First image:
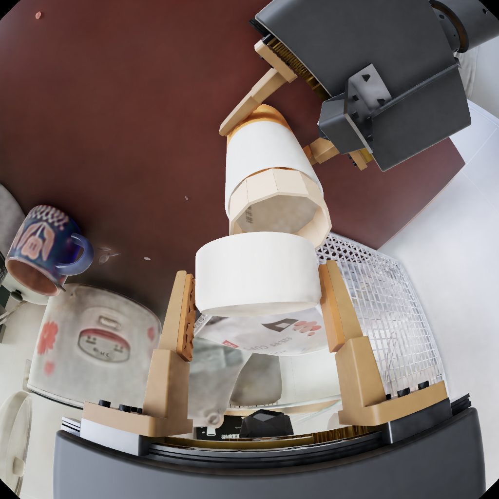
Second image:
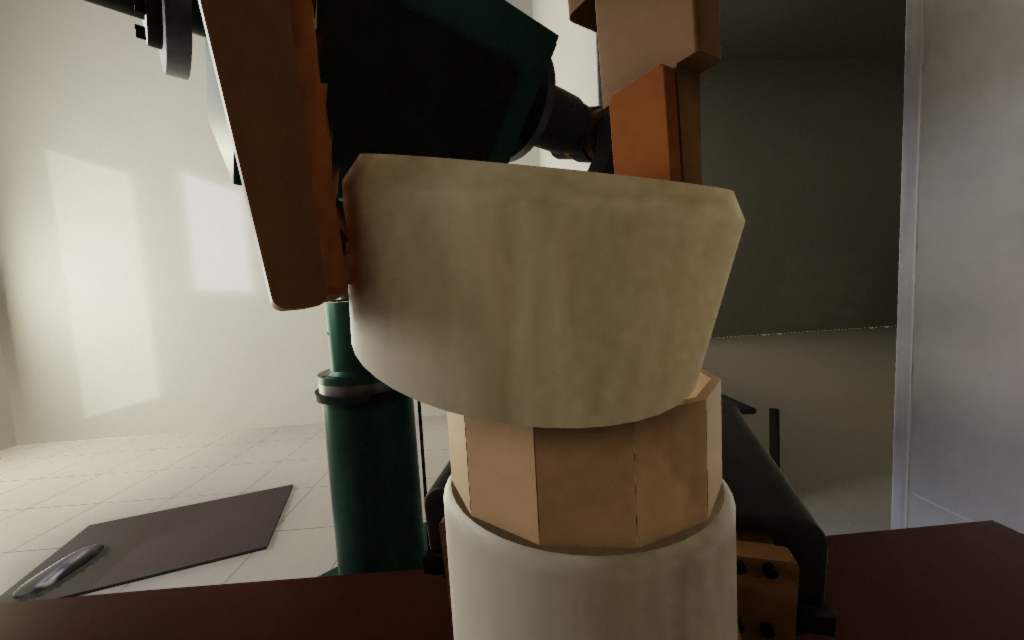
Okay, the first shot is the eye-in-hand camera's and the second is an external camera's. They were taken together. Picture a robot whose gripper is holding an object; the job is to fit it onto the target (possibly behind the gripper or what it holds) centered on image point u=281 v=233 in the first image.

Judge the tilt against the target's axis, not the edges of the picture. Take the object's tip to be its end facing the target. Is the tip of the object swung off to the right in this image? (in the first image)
Yes.
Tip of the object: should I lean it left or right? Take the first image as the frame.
Left.
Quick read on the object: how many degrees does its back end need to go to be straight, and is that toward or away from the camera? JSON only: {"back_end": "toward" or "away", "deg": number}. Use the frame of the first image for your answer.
{"back_end": "toward", "deg": 18}
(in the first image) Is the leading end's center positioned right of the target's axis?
No
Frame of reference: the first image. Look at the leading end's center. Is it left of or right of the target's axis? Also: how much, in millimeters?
12.9 mm left
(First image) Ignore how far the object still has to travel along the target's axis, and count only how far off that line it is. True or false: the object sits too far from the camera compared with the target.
True
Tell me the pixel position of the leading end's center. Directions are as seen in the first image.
(255, 257)
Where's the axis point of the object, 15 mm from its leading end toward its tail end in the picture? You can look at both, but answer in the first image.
(257, 291)
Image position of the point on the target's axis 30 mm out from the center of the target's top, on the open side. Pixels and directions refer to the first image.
(292, 292)
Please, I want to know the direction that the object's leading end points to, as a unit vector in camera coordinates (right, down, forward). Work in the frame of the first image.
[-0.06, -0.93, 0.36]
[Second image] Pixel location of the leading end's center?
(525, 329)
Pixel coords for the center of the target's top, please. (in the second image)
(574, 374)
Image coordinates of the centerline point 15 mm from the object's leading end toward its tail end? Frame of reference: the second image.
(536, 235)
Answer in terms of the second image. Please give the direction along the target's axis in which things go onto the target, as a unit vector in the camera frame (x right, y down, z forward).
[0.06, 1.00, 0.08]
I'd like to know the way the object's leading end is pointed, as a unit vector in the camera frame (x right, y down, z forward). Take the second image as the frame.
[-0.10, 0.93, 0.35]
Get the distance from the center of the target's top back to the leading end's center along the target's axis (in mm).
9.9
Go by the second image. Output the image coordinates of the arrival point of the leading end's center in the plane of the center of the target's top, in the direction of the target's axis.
(528, 390)
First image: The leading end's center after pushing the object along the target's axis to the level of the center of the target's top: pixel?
(253, 240)
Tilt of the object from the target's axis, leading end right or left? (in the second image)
Left
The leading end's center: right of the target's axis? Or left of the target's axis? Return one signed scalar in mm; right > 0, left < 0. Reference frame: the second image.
-8.2
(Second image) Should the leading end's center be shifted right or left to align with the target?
Right
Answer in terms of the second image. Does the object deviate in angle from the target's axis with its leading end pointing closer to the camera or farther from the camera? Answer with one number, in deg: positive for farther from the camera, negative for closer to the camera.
+15
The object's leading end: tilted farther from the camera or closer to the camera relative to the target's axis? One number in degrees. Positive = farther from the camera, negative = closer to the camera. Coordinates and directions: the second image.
+15
